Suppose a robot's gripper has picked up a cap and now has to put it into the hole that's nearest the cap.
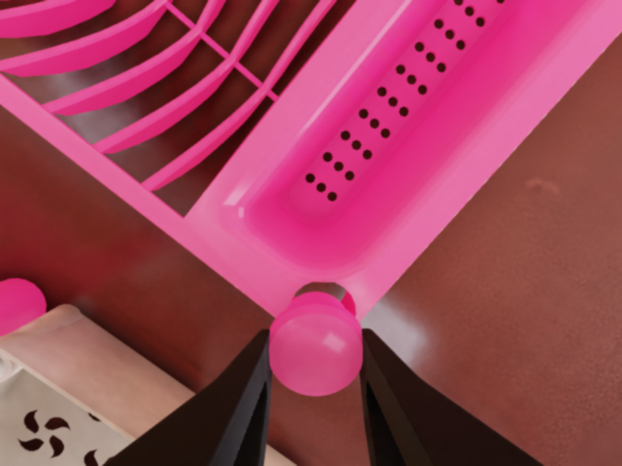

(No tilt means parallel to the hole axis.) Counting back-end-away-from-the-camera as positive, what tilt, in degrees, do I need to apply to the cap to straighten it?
-6 degrees
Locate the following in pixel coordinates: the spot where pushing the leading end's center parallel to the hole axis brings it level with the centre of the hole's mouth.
(314,312)
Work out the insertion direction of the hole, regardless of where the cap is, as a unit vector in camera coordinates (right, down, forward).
[-0.02, -0.16, 0.99]
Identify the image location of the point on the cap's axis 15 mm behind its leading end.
(315,346)
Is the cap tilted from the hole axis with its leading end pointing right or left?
right
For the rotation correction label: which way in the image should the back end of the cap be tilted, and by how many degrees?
Right, 2°
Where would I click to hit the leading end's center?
(315,321)
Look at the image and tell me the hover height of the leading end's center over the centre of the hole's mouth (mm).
8.7
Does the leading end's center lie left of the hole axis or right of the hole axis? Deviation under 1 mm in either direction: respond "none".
left
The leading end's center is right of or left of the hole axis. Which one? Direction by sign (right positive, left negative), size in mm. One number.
-2.8
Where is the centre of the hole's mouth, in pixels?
(322,311)
